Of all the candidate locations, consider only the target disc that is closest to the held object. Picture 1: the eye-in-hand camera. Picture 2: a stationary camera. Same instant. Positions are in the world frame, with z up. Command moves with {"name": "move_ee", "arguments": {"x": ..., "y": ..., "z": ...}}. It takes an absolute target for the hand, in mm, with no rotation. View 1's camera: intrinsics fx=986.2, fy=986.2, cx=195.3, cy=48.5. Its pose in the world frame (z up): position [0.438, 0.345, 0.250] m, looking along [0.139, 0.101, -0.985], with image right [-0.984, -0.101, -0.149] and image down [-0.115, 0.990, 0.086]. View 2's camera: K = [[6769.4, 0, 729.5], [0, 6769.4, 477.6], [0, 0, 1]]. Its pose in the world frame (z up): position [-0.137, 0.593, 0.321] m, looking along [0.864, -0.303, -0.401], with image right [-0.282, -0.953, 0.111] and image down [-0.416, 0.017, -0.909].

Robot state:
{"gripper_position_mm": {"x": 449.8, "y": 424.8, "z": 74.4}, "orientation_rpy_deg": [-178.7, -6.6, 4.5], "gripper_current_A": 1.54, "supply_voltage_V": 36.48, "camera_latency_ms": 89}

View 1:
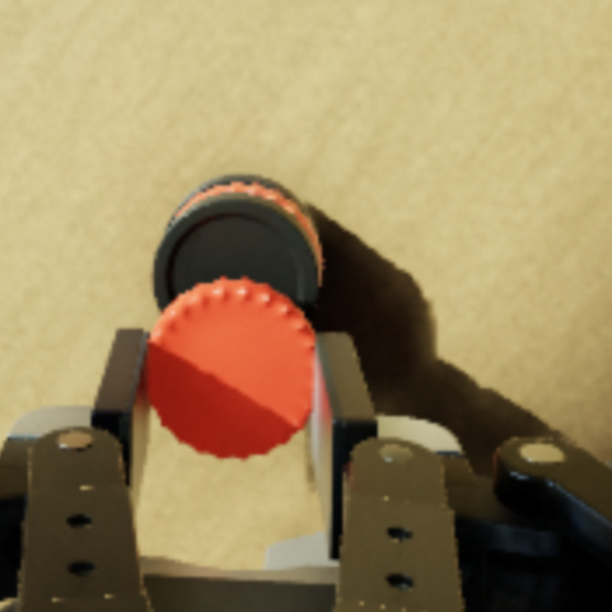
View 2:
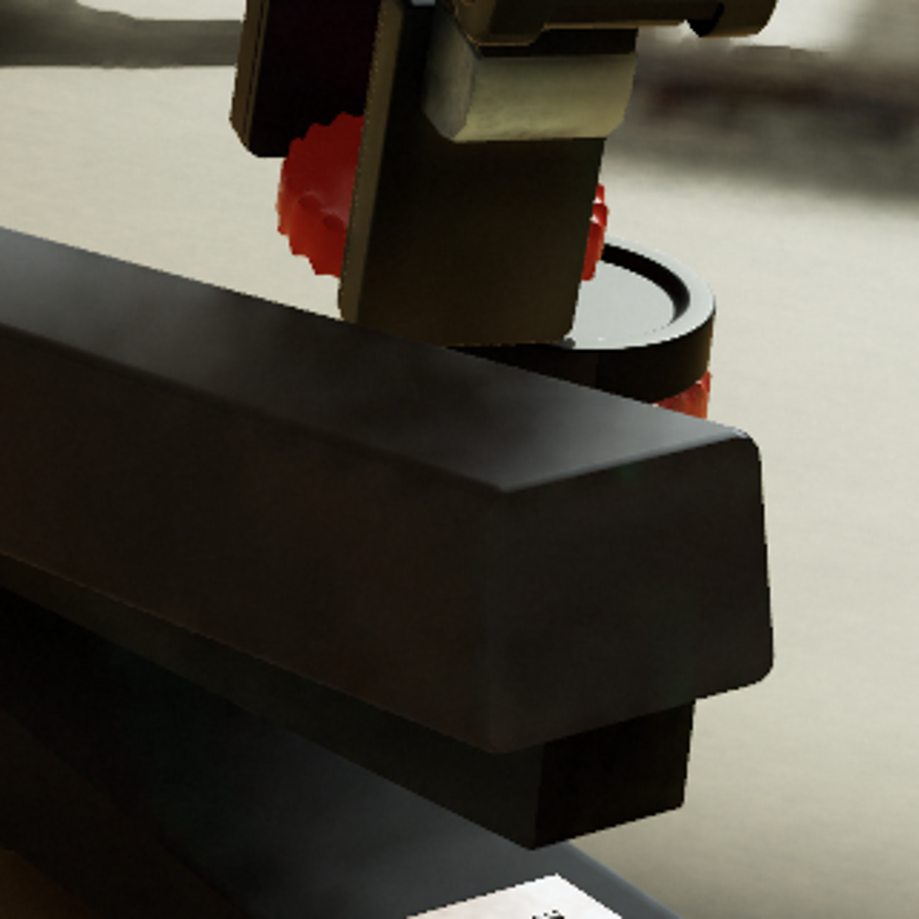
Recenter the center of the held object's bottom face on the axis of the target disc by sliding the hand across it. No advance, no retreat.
{"name": "move_ee", "arguments": {"x": 451.5, "y": 411.8, "z": 74.4}}
